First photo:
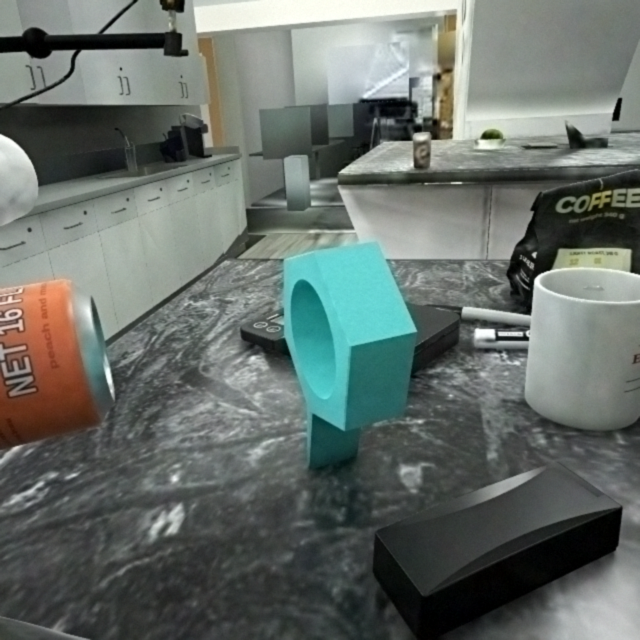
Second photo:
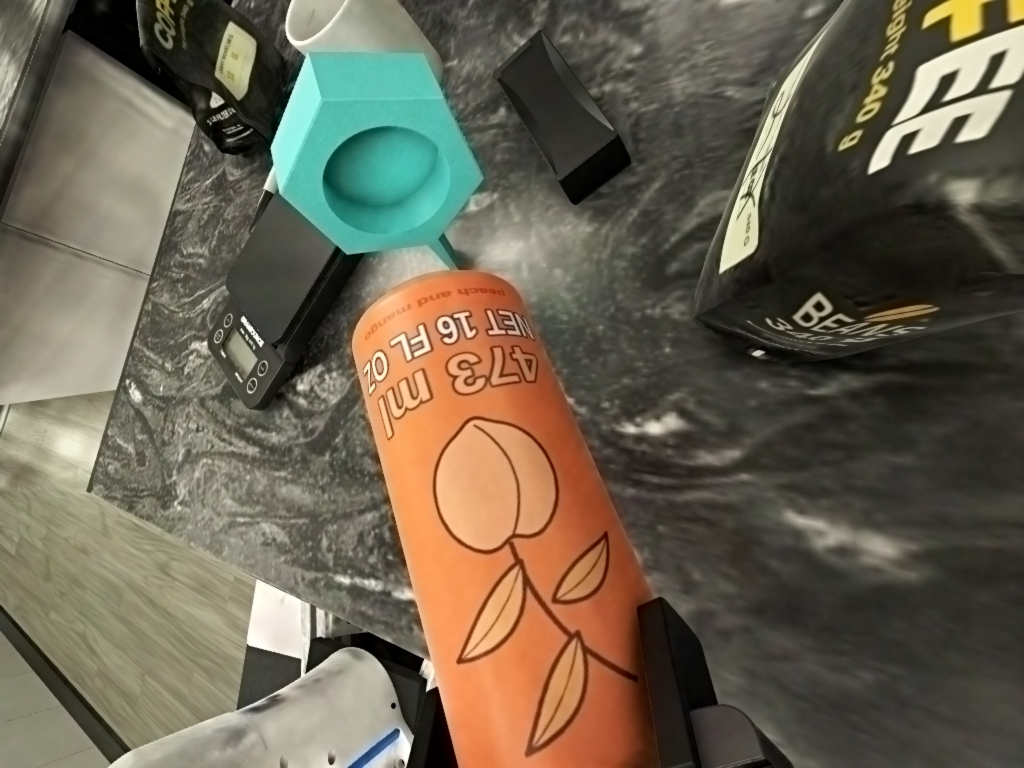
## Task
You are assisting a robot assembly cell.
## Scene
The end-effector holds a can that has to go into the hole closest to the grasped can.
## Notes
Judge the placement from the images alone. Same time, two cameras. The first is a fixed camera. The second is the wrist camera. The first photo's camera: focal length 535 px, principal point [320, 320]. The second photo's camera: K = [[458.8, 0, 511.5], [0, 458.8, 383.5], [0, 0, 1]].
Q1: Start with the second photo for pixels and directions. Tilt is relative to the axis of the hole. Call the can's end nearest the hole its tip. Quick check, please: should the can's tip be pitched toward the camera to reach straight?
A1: No
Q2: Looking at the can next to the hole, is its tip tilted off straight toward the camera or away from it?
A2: Its tip is tilted off toward the camera.
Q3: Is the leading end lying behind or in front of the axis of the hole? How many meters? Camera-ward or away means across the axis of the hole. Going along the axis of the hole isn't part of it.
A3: in front, 0.0269 m
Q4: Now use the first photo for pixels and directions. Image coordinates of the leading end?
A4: [103, 348]
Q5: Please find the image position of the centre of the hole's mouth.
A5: [311, 339]
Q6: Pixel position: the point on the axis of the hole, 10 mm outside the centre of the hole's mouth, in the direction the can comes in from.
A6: [294, 343]
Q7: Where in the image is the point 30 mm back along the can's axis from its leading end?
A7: [29, 363]
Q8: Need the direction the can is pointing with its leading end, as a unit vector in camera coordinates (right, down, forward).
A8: [0.93, -0.20, 0.32]
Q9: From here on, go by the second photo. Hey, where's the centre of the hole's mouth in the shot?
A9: [389, 186]
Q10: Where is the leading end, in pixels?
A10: [434, 312]
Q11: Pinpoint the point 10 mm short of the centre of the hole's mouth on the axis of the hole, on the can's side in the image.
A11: [394, 199]
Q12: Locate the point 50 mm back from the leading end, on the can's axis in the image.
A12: [475, 428]
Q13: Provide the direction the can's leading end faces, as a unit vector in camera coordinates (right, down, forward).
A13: [-0.34, -0.86, 0.37]
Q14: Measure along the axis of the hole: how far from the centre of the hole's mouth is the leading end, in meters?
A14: 0.1042 m
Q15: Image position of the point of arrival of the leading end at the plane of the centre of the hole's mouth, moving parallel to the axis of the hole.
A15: [375, 140]
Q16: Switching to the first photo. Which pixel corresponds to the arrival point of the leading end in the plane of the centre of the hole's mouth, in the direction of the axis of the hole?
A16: [318, 307]
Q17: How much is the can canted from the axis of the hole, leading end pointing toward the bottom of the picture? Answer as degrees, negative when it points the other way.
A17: -1
